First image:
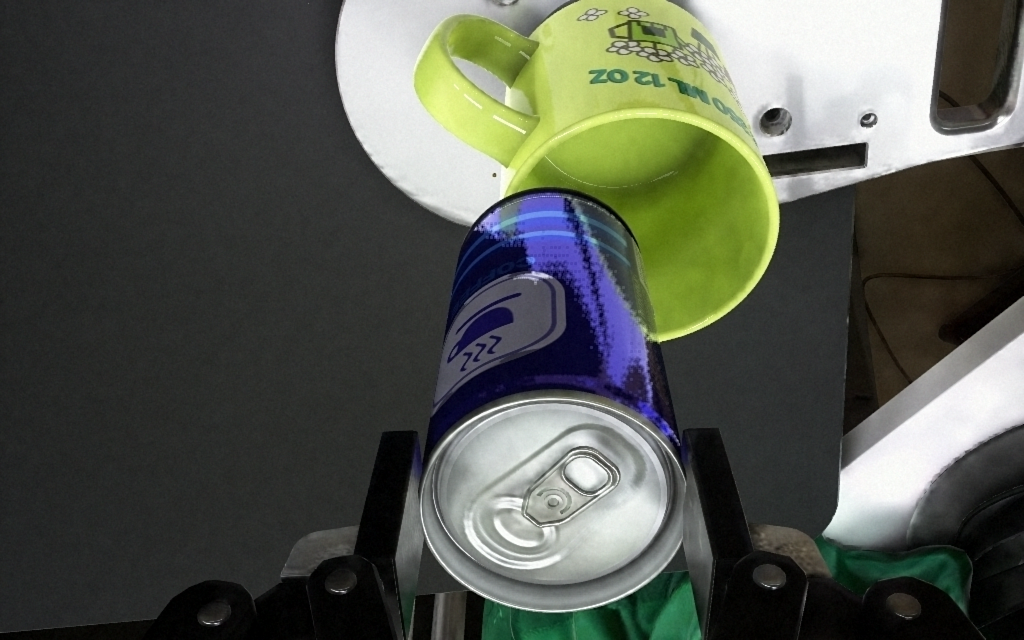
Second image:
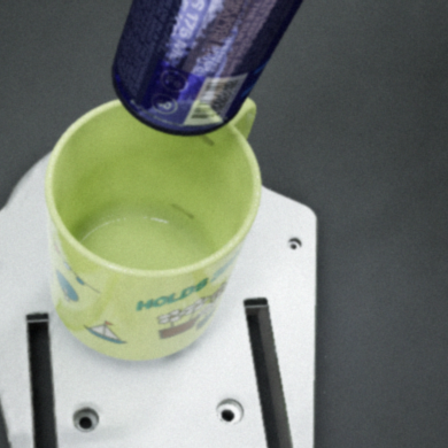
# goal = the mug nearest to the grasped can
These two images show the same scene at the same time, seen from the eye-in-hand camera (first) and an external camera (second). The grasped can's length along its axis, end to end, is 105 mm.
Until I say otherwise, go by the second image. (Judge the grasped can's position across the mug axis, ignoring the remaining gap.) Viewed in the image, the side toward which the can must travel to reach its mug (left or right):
Left
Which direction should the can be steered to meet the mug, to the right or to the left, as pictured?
It should be steered to the left.
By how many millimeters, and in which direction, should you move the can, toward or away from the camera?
28 mm toward the camera
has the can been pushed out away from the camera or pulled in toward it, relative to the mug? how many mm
pushed out away from the camera, 28 mm
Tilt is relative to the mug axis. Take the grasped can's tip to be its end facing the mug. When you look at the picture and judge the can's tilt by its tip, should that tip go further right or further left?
The tip should go further right.
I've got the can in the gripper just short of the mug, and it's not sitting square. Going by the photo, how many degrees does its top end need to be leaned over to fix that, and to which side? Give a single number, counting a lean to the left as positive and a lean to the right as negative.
10°
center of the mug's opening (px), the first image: (637, 237)
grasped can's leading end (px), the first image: (549, 273)
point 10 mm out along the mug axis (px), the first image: (640, 255)
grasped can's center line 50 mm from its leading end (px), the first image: (551, 364)
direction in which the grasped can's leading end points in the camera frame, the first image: [0.03, -0.47, 0.88]
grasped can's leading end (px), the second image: (178, 80)
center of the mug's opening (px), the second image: (151, 180)
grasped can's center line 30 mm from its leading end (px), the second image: (202, 25)
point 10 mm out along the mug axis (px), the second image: (153, 166)
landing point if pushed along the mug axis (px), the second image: (170, 124)
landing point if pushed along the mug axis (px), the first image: (548, 219)
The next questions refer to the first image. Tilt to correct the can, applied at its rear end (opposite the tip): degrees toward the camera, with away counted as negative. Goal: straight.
-10°
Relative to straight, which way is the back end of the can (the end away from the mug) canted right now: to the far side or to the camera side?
Camera side
